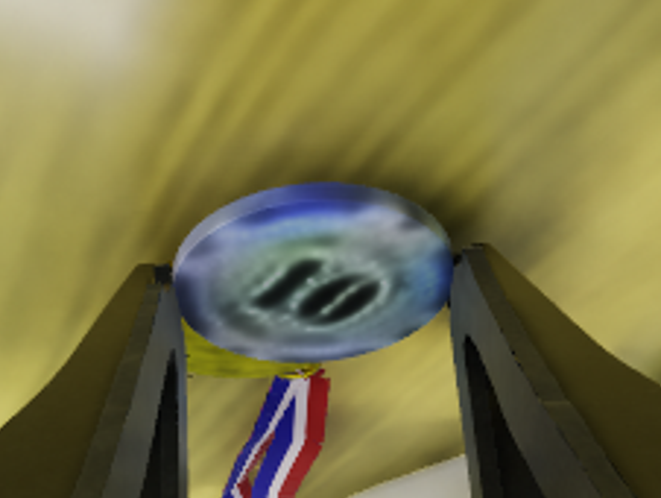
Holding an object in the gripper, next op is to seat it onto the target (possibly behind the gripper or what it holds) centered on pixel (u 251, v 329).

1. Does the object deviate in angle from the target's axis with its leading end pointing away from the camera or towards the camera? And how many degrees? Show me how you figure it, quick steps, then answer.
If it were straight, the object would be seen about 56° from end-on
It's seen about 55° from end-on
Its rear end leans 56 - 55 = 1° towards the camera, so its leading end points away from the camera
Answer: Away, 1 degree

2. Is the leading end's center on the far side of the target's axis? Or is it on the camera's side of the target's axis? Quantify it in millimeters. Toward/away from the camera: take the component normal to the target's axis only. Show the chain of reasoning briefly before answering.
Leading end at x=313, y=274, target at x=251, y=329
Gap along the axis ≈ 1.4 mm
Pushed straight on, it lands at x=313, y=266
Its miss has a component of 60.2 px towards the camera
Scale that way ≈ 3.6 px/mm
Offset = 60.2 / 3.6 = 16.7 mm
Answer: Camera's side, 16.7 mm

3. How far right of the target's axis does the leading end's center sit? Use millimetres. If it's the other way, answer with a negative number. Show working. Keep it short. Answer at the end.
Leading end at x=313, y=274, target at x=251, y=329
Gap along the axis ≈ 1.4 mm
Pushed straight on, it lands at x=313, y=266
Its miss has a component of 64.6 px right
Scale that way ≈ 6.6 px/mm
Offset = 64.6 / 6.6 = 9.8 mm
Answer: 9.8
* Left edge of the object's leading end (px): x=173, y=281
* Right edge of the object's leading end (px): x=451, y=266
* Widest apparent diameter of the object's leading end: 281 px
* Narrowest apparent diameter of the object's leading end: 164 px
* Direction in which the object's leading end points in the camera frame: [-0.08, -0.85, 0.52]
